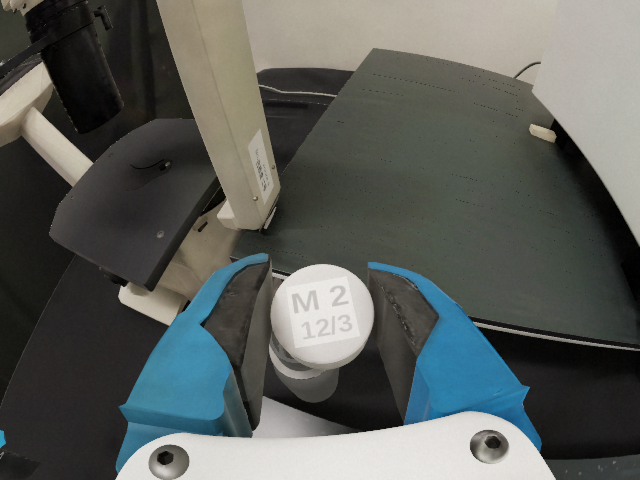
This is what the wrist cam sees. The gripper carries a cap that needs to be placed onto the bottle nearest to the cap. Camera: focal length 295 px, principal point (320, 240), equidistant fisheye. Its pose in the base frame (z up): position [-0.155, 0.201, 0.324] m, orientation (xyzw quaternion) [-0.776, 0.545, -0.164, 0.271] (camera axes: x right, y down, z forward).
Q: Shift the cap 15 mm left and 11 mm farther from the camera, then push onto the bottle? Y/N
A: No. Swing the cap's tail end 2.6° right and 8.8° farther from the camera, pivoting on its bottom. Then make that move, and guide it straight on.
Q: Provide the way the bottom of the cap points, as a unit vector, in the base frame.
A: [0.15, 0.05, -0.99]
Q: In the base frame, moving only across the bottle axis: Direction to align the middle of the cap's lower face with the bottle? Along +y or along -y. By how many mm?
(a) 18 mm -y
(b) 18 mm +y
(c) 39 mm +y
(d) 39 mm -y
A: b
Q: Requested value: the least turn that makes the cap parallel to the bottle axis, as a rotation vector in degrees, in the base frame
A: [-3, 9, 0]
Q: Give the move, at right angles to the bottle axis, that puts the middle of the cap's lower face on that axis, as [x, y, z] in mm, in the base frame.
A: [1.3, 18.3, 0.0]
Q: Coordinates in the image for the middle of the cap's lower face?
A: (324, 325)
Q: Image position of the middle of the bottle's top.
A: (297, 334)
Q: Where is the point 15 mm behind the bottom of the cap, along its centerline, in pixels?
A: (323, 318)
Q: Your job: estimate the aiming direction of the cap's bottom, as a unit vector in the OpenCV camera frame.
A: [0.05, 0.46, 0.88]
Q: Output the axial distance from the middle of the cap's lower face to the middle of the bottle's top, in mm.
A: 36
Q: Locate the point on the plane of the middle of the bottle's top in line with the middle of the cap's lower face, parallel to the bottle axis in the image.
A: (326, 346)
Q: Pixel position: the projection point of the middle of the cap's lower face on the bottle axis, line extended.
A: (289, 310)
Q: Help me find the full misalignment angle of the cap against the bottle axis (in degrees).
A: 9.2
